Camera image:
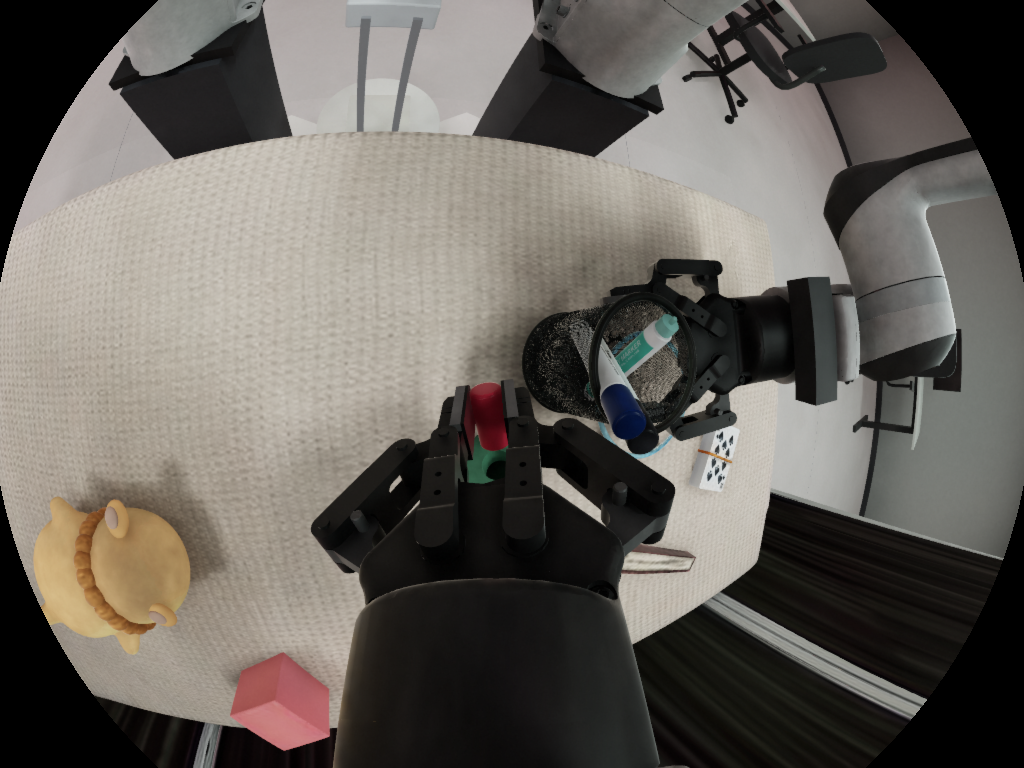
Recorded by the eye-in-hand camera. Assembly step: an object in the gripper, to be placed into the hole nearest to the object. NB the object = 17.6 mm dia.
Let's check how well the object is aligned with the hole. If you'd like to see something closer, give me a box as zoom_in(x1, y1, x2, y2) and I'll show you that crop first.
zoom_in(420, 350, 590, 520)
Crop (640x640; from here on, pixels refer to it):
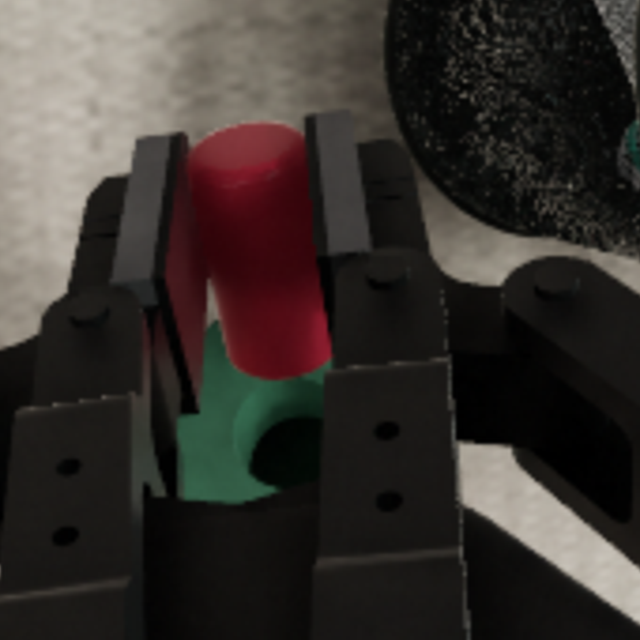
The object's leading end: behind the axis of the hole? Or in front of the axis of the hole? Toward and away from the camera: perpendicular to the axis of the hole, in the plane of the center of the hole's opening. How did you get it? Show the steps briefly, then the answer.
Leading end at (285, 349), hole at (290, 432)
Gap along the axis ≈ 13.4 mm
Pushed straight in, it lands at (294, 378)
Its miss has a component of 50.9 px away from the viewer
Scale that way ≈ 5.95 px/mm
Offset = 50.9 / 5.95 = 8.6 mm
Final answer: behind
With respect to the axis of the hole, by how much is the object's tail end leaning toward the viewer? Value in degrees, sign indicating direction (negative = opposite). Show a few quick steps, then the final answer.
Leading end at (285, 349)
30 mm back along its center line: (250, 175)
If it were straight, that would be at (262, 271)
The difference has a component of 113.1 px away from the viewer
At about 6.61 px/mm, that's 113.1 / 6.61 = 17.1 mm
Its tail end leans asin(17.1 / 30) = 35° that way, so its leading end points toward the viewer
Final answer: -35
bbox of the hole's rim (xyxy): [232, 377, 349, 489]
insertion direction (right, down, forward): [0.06, 0.49, 0.87]
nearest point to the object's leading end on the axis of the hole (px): (281, 407)
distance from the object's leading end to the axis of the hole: 9.1 mm
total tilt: 35°
